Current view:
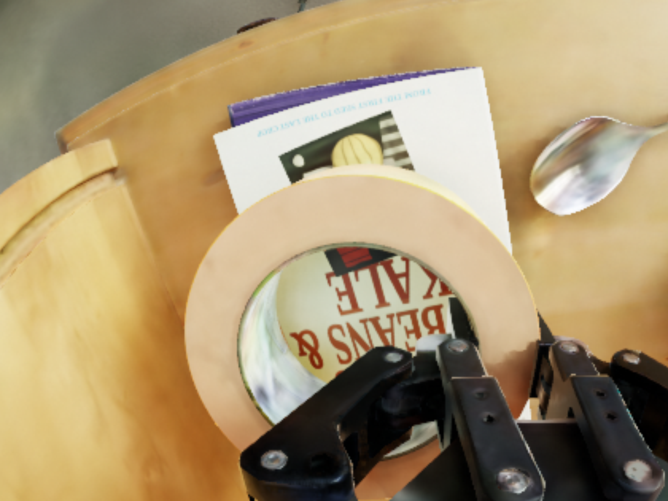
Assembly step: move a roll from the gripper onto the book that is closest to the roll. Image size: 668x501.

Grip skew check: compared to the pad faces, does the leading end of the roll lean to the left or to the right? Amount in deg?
0 degrees

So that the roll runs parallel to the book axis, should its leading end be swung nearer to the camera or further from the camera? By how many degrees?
5 degrees nearer

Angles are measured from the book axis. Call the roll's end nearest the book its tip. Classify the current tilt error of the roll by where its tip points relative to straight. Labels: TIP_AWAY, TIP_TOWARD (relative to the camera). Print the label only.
TIP_AWAY

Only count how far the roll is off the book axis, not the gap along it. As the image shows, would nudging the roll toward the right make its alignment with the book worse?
No

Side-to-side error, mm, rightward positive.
-10.8 mm
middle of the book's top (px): [393, 301]
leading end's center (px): [366, 312]
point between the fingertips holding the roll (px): [486, 321]
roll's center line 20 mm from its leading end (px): [361, 332]
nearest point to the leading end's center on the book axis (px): [392, 311]
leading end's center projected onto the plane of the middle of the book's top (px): [368, 301]
